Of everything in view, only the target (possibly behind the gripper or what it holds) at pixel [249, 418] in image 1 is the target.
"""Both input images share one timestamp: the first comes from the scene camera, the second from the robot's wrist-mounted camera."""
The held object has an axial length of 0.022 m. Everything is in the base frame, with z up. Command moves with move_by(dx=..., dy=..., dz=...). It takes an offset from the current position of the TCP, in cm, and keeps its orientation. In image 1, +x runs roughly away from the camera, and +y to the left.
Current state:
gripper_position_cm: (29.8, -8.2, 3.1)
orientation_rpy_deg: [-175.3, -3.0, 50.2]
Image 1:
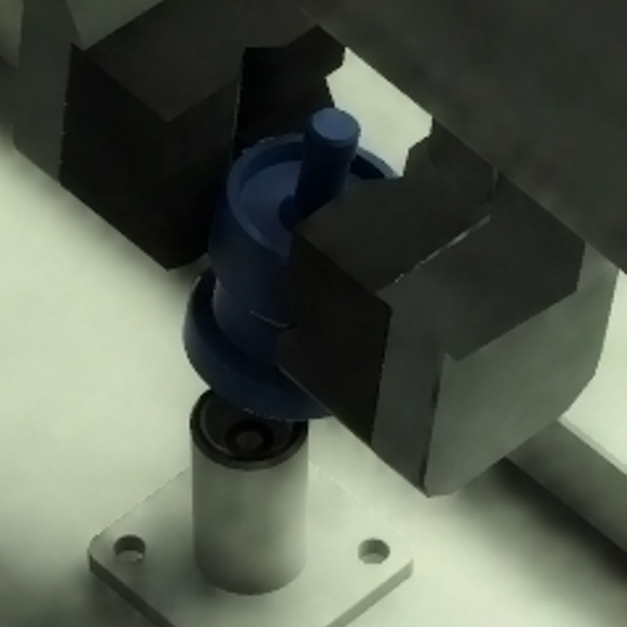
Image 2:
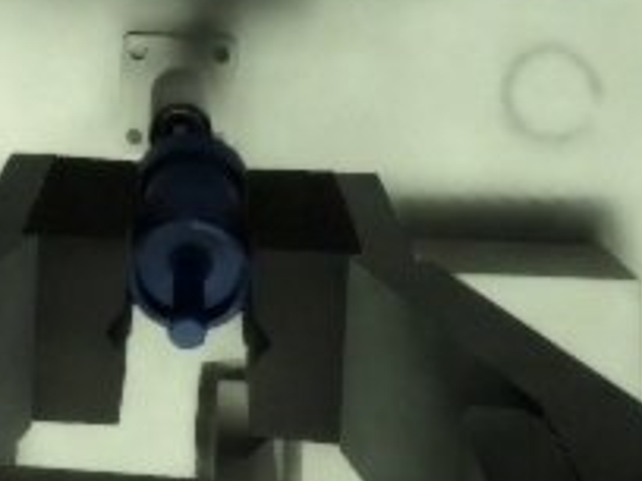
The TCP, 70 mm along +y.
move_by(dx=0.0, dy=7.0, dz=0.0)
